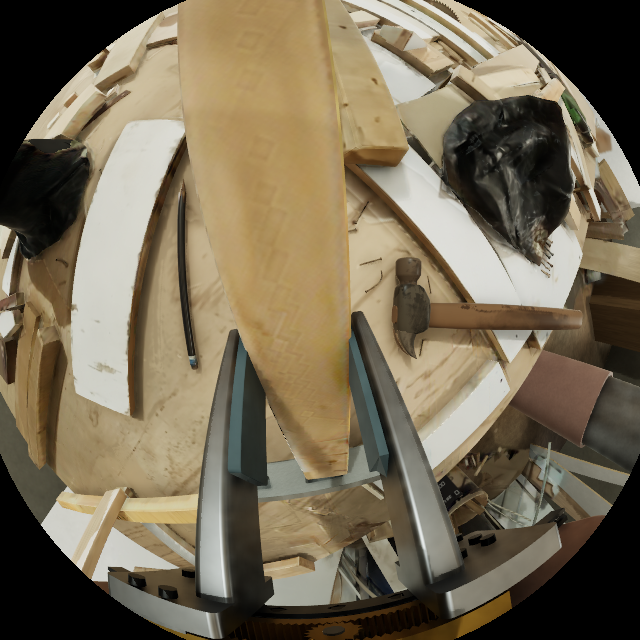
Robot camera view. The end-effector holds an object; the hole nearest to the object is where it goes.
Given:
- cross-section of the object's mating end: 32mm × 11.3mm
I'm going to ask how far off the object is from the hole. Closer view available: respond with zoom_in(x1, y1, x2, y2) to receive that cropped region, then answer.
zoom_in(280, 400, 380, 500)
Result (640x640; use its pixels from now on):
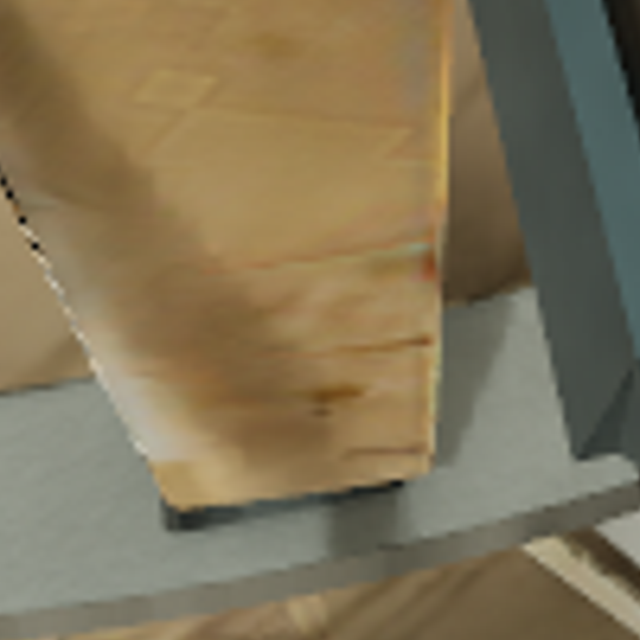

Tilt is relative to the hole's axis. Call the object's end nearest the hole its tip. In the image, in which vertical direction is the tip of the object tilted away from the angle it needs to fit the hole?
Down

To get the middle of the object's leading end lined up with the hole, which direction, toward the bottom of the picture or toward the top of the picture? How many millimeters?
Up, 1.0 mm

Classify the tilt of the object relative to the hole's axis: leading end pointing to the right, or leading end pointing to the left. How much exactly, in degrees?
0 degrees

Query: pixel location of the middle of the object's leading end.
[296, 453]

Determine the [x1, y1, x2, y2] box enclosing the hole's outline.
[149, 406, 406, 535]

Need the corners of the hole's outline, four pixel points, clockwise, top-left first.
[149, 453], [386, 406], [406, 486], [164, 535]

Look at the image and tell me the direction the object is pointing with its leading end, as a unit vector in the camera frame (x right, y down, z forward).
[0.08, 0.78, 0.62]

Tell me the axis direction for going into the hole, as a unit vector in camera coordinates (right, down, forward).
[0.08, 0.72, 0.69]

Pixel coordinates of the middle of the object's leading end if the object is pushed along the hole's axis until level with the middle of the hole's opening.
[304, 478]
